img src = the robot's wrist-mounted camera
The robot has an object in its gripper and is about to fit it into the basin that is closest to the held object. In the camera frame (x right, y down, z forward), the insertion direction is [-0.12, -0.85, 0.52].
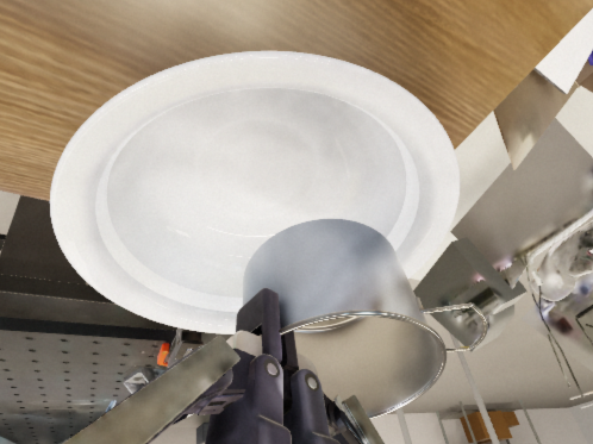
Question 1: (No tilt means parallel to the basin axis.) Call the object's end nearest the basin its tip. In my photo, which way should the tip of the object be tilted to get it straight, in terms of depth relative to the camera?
Toward the camera

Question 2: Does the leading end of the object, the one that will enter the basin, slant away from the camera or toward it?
away

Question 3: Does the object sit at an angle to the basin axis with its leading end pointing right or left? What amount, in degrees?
1° right

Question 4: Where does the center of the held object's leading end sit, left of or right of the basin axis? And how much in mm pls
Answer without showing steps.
30 mm right

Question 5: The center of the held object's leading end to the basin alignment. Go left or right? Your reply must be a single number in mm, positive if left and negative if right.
30

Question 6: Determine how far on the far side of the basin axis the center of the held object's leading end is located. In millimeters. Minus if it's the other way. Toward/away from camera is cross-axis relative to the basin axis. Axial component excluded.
15

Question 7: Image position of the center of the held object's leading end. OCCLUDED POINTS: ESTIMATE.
[320, 282]

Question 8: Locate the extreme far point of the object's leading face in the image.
[324, 329]

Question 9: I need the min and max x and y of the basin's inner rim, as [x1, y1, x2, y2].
[67, 83, 439, 332]

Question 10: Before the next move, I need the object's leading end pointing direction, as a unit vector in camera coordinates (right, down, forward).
[-0.08, -0.72, 0.69]

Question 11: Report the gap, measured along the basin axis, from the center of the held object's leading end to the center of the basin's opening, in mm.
14

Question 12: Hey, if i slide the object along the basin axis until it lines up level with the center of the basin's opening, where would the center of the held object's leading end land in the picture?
[316, 262]
